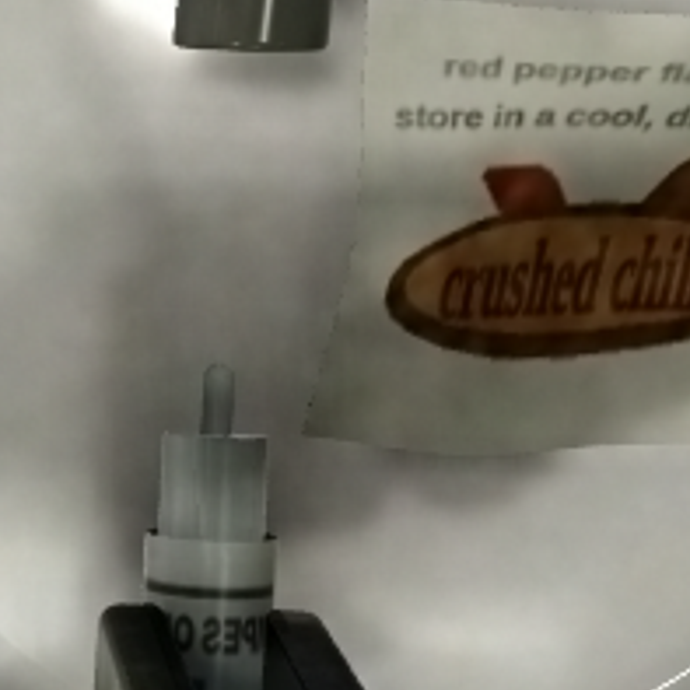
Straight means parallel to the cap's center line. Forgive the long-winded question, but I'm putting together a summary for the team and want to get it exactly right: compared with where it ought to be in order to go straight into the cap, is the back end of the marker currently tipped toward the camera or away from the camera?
Toward

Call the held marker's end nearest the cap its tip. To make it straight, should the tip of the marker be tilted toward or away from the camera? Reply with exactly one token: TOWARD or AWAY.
TOWARD

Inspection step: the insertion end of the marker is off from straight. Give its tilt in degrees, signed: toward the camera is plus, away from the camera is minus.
-12.7°

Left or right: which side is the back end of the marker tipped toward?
Right
